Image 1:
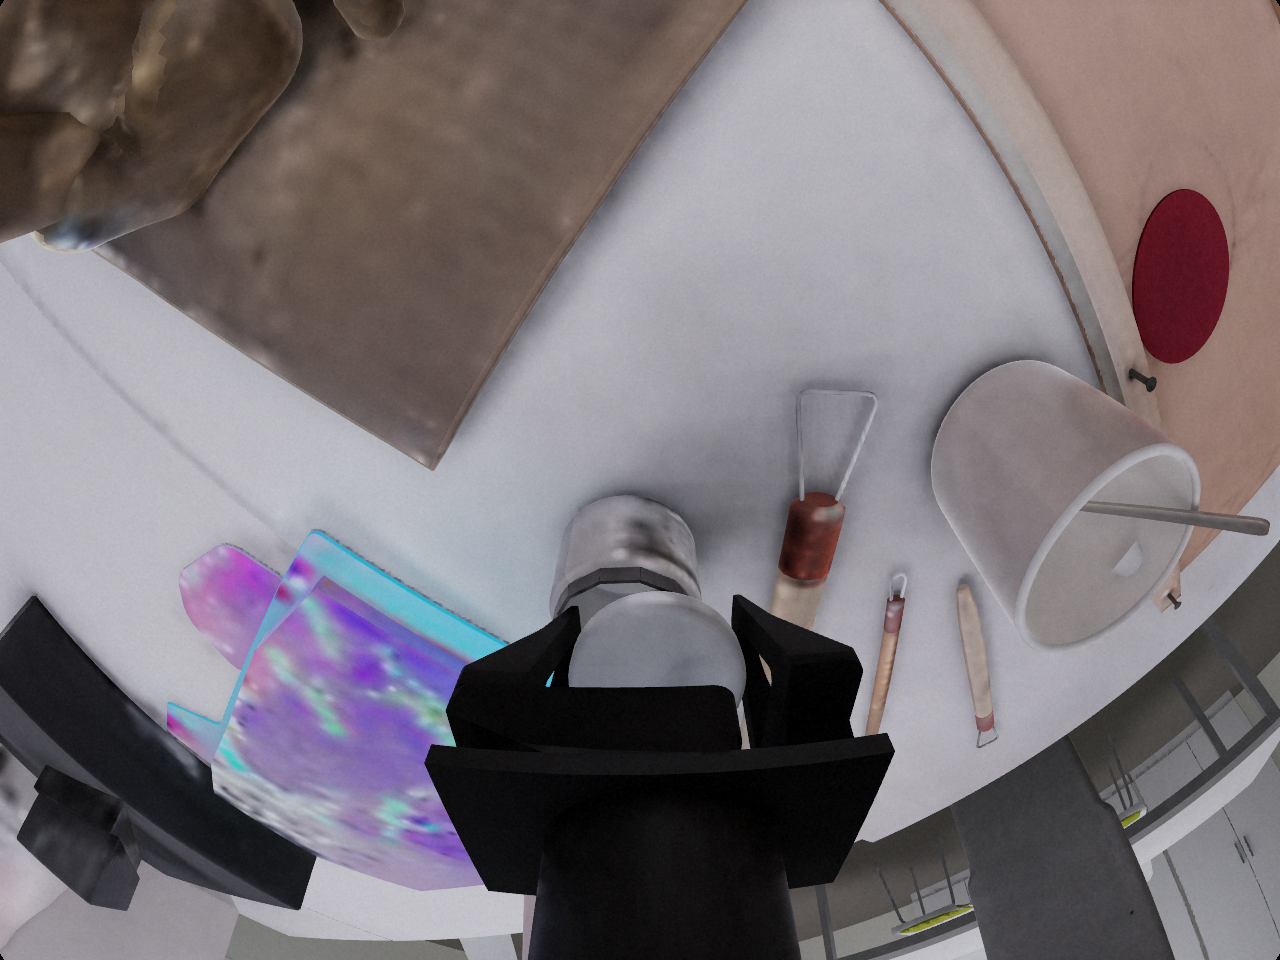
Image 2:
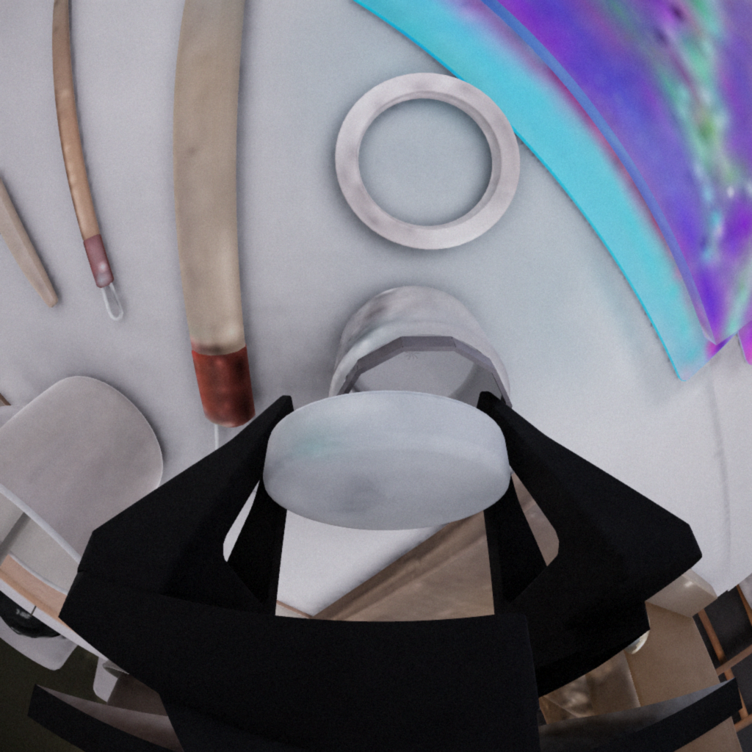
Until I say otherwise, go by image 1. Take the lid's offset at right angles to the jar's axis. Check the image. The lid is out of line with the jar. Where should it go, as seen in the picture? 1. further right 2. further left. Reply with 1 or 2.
2
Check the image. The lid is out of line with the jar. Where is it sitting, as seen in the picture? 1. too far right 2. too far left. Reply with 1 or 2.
1
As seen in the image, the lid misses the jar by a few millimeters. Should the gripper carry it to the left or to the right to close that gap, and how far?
To the left, 11.6 mm
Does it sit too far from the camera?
Yes.
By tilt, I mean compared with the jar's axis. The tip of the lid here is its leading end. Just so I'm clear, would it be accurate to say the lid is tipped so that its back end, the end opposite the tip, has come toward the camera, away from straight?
Yes
